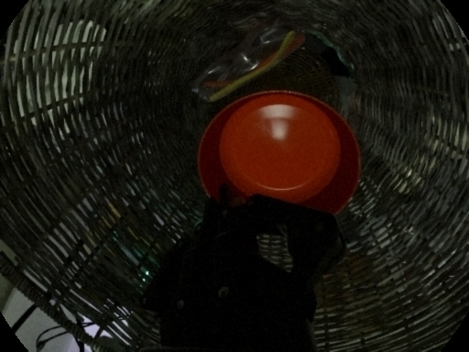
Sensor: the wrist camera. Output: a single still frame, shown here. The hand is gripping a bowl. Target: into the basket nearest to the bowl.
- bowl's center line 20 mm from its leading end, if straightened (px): (279, 162)
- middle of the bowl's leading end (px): (279, 150)
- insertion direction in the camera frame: [0.21, -0.60, 0.77]
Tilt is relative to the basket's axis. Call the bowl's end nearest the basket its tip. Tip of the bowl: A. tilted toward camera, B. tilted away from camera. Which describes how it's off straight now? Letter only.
B
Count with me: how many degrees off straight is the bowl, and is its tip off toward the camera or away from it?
3.6 degrees, away from the camera.
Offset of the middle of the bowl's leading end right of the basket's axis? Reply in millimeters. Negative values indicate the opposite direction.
+0.8
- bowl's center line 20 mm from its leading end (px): (279, 161)
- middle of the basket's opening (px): (278, 113)
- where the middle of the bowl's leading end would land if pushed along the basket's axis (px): (279, 146)
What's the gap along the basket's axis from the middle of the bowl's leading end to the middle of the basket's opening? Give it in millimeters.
Unclear from this far: probably 0 to 17 mm. A closer look would settle it.
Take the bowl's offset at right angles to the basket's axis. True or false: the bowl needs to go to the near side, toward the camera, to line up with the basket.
True
